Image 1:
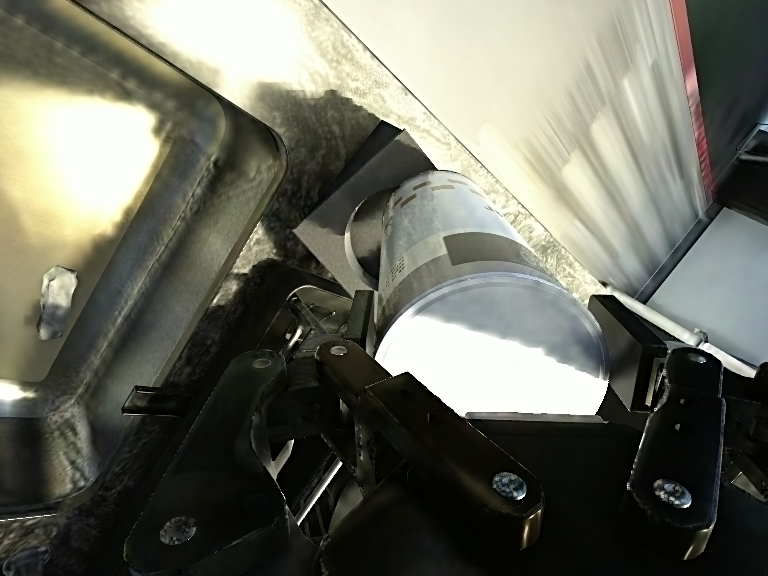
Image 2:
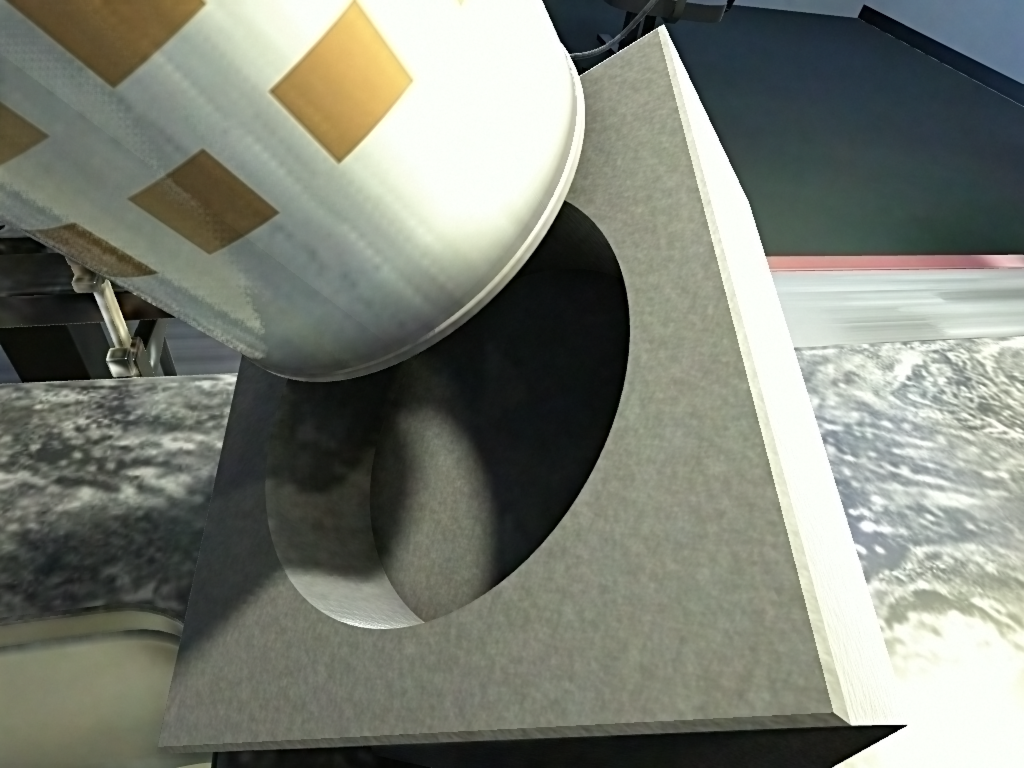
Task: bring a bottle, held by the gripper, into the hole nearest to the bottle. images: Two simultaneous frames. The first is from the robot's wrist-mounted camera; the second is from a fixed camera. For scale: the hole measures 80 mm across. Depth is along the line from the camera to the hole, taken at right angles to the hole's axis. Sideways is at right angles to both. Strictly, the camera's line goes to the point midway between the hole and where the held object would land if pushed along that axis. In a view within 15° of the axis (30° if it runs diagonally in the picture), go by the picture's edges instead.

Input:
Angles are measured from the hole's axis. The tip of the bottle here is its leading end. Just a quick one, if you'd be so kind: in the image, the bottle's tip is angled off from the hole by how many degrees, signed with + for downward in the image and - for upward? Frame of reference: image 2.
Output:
+4°

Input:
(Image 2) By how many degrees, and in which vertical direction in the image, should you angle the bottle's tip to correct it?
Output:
4° up

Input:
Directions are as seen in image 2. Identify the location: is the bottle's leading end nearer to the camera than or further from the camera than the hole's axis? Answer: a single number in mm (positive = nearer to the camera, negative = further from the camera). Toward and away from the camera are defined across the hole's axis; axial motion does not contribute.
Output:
-18.9

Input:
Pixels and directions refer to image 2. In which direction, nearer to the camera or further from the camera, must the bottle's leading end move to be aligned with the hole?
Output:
Nearer

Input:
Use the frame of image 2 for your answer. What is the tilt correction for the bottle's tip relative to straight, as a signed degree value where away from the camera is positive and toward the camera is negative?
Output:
-8°

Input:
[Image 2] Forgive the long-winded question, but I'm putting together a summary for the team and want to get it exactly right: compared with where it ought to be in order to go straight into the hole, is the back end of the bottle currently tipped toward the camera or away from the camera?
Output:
Toward
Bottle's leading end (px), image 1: x=437, y=225
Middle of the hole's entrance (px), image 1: x=399, y=243
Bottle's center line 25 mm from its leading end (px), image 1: x=440, y=237
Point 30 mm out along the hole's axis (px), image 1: x=397, y=251
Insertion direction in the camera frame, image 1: [0.07, -0.27, 0.96]
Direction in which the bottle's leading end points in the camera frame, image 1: [0.01, -0.41, 0.91]
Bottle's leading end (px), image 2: x=381, y=184
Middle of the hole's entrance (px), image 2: x=416, y=382
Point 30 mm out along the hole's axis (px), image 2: x=270, y=296
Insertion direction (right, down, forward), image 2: [0.56, 0.39, 0.73]
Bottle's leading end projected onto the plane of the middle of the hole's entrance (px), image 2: x=444, y=239
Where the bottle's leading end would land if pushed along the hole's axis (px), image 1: x=436, y=222
